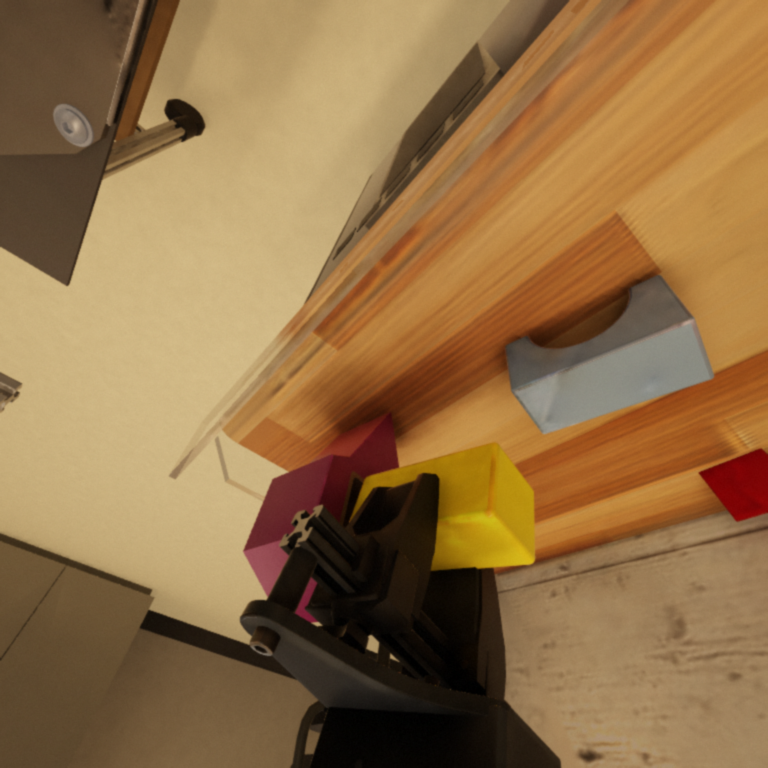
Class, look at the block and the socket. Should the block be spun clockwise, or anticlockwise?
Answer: anticlockwise

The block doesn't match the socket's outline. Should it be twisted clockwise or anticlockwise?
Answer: anticlockwise

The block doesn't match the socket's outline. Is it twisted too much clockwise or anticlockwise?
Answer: clockwise

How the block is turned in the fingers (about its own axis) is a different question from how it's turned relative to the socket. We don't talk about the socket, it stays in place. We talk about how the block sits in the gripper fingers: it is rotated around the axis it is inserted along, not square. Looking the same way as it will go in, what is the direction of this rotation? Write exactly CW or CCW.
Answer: CCW

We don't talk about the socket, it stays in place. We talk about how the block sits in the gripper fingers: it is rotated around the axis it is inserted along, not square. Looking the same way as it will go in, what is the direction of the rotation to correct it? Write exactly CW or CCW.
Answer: CW

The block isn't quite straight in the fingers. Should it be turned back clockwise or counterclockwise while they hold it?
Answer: It should be turned back clockwise, 5.8 degrees.

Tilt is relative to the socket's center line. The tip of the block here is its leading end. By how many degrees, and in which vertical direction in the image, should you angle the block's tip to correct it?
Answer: 4.0° down

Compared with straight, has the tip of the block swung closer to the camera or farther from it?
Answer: farther

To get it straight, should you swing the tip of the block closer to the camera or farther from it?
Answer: closer
